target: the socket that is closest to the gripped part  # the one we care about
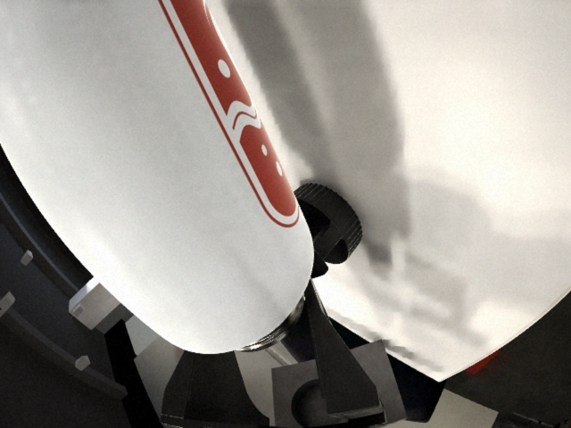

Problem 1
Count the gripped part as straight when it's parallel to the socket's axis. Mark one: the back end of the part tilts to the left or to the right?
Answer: left

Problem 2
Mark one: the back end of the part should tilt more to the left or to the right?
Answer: right

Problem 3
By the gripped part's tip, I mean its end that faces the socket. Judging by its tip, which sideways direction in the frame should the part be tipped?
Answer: Left

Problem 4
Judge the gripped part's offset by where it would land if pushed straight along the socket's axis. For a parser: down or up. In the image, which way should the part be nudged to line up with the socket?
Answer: down

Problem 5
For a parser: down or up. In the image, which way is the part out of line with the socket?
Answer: up

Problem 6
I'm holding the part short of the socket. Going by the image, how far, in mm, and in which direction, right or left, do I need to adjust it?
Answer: 22 mm, left

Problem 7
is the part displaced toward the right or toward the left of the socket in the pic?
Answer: toward the right
